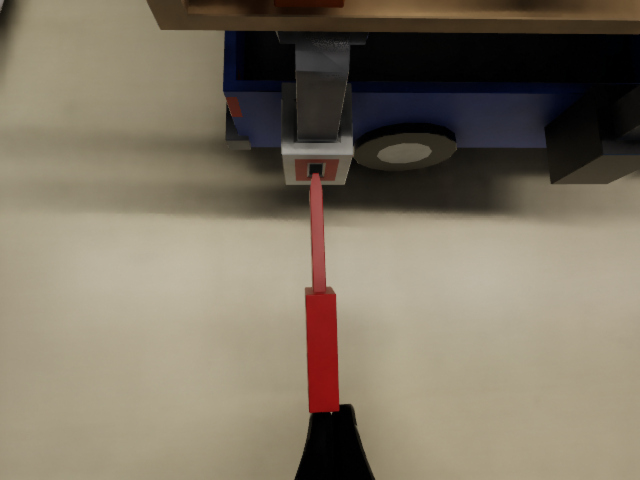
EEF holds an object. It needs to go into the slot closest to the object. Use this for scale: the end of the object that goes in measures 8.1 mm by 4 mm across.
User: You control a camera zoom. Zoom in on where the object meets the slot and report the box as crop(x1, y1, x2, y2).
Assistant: crop(280, 120, 440, 280)
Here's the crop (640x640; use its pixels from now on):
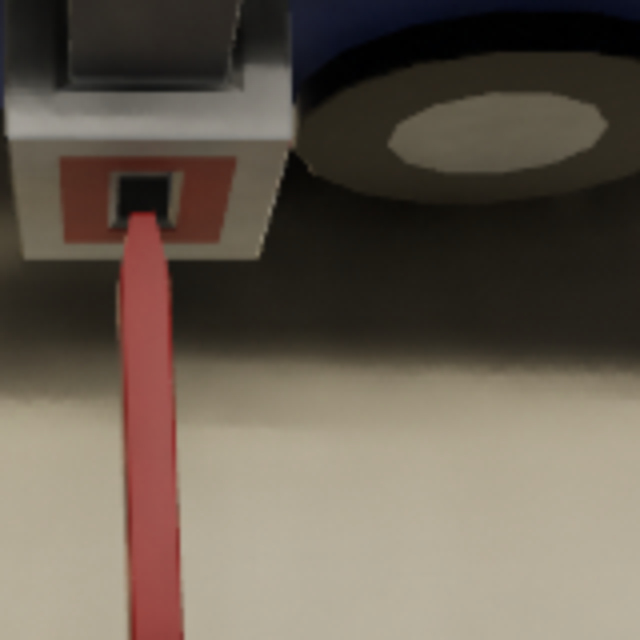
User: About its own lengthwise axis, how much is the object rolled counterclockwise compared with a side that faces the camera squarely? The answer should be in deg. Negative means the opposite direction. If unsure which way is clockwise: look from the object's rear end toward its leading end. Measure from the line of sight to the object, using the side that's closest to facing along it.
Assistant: -3
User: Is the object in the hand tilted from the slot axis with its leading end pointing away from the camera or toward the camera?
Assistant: toward
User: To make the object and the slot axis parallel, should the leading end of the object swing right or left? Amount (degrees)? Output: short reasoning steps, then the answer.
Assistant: Leading end at (140, 216)
30 mm back along its center line: (151, 587)
If it were straight, that would be at (142, 585)
The difference has a component of 9.5 px right
At about 12.59 px/mm, that's 9.5 / 12.59 = 0.8 mm
Its rear end leans asin(0.8 / 30) = 2° that way, so its leading end points left
So: right, 2 degrees
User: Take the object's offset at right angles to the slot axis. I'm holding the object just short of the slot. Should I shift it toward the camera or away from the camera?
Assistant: I should shift it away from the camera.
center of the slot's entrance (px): (144, 201)
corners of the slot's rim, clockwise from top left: (116, 173), (178, 174), (170, 226), (113, 225)
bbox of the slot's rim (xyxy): [113, 173, 178, 226]
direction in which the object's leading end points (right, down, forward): [-0.03, -1.00, -0.02]
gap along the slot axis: 3.1 mm
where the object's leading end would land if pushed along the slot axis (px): (140, 179)
